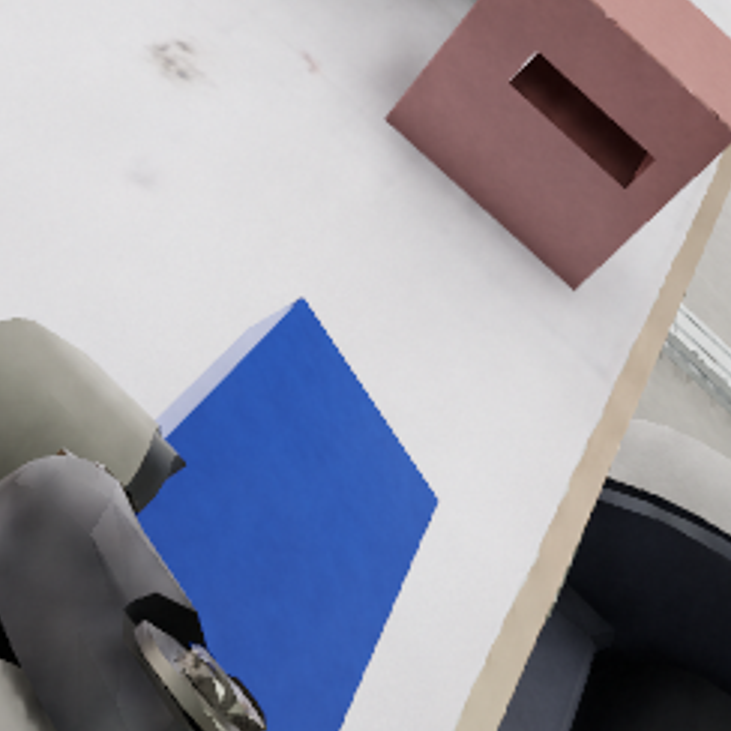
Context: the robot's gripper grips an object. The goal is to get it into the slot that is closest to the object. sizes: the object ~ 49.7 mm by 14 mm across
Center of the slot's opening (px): (581, 120)
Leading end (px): (345, 414)
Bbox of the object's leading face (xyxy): [248, 295, 440, 527]
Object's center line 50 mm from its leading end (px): (257, 543)
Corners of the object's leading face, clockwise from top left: (248, 327), (303, 295), (440, 500), (384, 527)
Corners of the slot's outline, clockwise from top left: (536, 49), (655, 159), (625, 189), (508, 82)
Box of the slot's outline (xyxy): [508, 49, 655, 189]
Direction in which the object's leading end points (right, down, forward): [0.22, -0.34, 0.92]
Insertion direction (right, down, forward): [0.38, -0.47, 0.80]
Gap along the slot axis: 172.4 mm
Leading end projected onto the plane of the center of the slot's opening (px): (581, 119)
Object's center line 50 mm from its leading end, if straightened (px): (215, 577)
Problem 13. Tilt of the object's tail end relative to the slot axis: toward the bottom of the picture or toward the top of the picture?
Up
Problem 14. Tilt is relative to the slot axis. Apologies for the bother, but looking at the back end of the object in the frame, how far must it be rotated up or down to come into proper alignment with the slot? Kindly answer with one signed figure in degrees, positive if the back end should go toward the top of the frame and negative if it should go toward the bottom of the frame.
-10.2°
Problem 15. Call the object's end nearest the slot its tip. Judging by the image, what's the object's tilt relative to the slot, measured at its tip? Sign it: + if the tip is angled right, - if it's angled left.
-9.2°
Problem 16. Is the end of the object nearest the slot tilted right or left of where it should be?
left
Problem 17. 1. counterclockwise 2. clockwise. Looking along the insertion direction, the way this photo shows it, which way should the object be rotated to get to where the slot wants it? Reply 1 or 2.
1
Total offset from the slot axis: 0.4 mm
